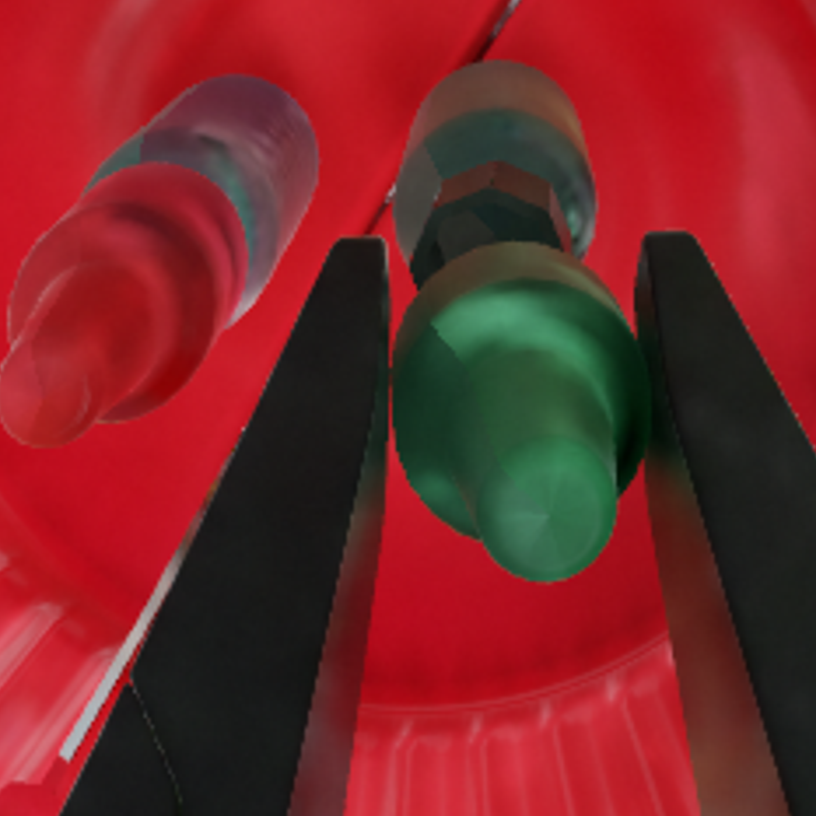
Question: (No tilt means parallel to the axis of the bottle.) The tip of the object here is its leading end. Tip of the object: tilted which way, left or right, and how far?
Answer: 3° to the left
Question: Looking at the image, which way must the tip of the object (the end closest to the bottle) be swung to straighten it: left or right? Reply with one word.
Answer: right
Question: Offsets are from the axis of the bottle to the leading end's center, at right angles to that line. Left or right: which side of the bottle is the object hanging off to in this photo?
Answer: right
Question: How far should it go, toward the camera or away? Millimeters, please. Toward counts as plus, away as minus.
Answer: +1.3 mm
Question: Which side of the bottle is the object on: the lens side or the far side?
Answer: the far side
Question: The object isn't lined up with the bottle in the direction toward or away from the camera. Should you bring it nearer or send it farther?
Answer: Nearer
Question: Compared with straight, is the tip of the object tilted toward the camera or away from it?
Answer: The tip is tilted 5° away from the camera.
